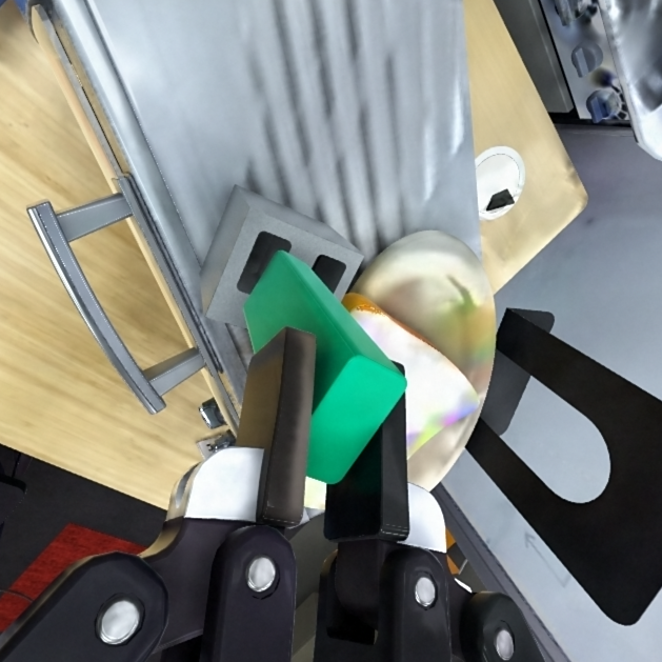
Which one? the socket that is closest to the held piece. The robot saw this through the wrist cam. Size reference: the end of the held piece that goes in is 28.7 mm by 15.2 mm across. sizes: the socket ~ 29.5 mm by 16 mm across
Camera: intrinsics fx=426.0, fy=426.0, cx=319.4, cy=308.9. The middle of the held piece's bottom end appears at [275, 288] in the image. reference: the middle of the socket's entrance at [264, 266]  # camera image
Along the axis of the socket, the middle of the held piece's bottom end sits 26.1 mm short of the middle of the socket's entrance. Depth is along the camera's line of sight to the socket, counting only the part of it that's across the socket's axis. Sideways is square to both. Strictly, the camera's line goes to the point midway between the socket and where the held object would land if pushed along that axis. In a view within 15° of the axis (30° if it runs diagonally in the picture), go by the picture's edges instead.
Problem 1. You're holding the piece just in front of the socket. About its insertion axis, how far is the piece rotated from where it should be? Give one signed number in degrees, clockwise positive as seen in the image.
+8°
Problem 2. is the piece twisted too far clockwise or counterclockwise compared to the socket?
clockwise
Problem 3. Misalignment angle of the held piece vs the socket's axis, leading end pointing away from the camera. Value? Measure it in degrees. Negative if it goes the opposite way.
5
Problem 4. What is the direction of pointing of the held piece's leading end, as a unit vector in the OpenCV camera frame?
[-0.25, -0.35, 0.90]
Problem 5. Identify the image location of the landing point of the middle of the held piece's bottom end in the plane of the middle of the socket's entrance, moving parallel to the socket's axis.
[264, 266]
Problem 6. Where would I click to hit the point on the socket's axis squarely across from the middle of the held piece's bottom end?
[275, 288]
